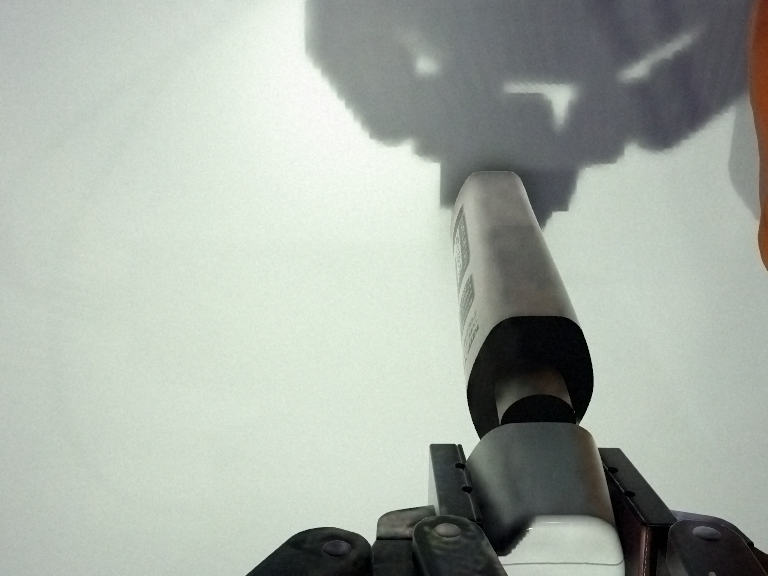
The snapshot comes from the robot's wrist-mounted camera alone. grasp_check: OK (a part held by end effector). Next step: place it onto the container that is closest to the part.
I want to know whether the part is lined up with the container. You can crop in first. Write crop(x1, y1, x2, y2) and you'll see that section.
crop(390, 286, 680, 576)
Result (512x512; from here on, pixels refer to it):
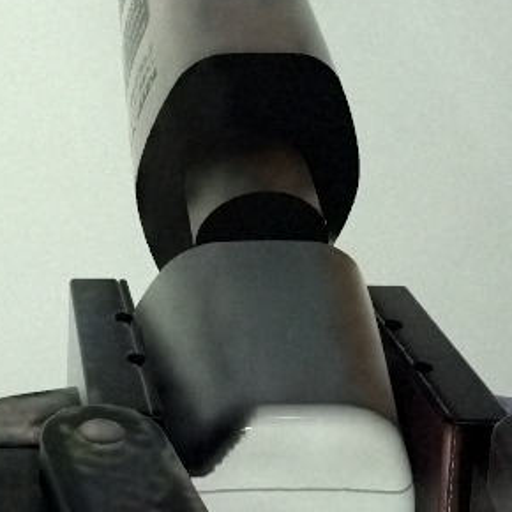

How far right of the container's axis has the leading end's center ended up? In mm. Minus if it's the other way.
-6

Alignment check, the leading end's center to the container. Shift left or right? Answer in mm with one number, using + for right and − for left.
6

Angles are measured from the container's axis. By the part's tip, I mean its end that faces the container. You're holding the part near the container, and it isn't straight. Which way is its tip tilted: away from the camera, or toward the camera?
toward

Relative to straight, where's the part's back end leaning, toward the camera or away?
It's leaning away from the camera.
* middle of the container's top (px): x=261, y=243
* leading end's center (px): x=243, y=365
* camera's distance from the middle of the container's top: 17.9 cm
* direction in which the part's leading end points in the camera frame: [0.00, -0.61, 0.79]
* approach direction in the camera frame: [0.02, -0.51, 0.86]
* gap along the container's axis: 20 mm
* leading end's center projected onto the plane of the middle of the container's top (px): x=220, y=251
